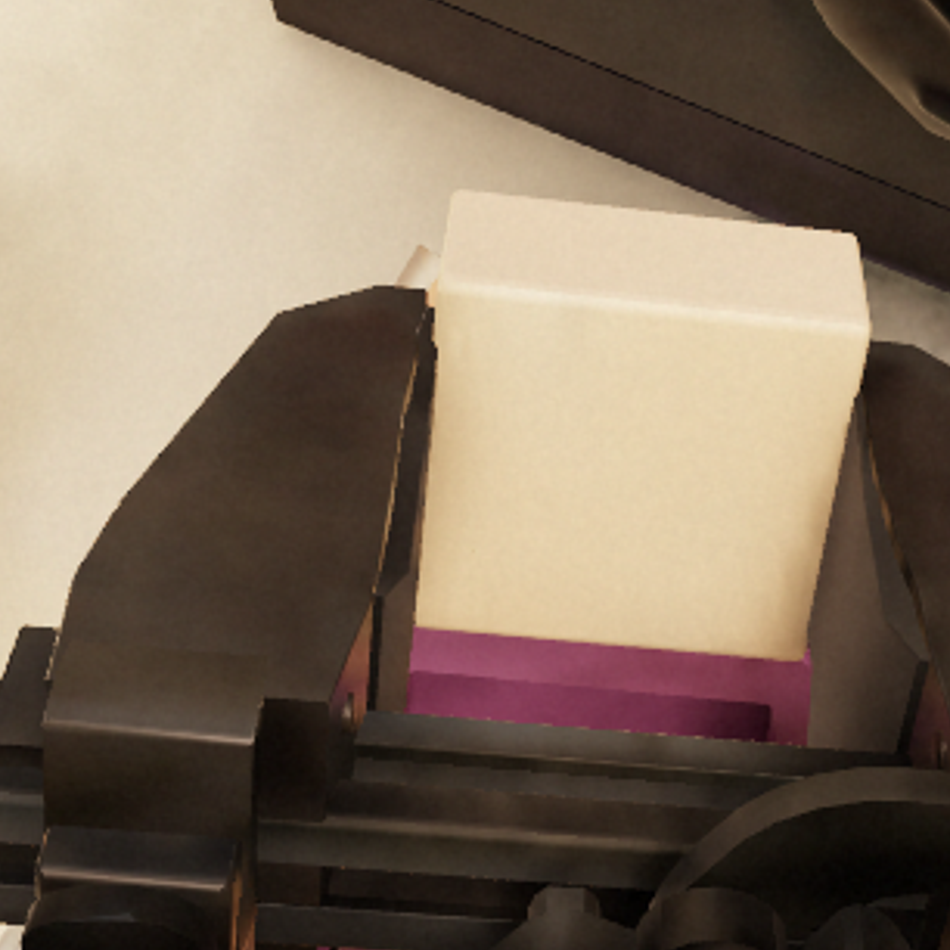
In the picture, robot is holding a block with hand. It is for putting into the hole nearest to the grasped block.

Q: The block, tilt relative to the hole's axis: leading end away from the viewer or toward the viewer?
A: Away

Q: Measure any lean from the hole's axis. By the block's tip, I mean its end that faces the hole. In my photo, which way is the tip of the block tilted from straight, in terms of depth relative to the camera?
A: Away from the camera
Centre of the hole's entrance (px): (591, 739)
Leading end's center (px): (610, 593)
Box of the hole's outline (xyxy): [393, 670, 783, 813]
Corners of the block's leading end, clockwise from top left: (425, 521), (794, 556), (804, 668), (410, 632)
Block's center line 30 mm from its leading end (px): (656, 261)
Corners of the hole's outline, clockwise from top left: (409, 670), (771, 704), (783, 813), (393, 778)
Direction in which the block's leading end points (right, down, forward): [-0.15, 0.82, 0.55]
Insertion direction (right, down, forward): [-0.15, 0.87, 0.46]
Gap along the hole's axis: 13.9 mm
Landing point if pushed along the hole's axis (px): (590, 737)
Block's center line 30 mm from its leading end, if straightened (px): (660, 242)
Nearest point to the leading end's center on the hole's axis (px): (612, 595)
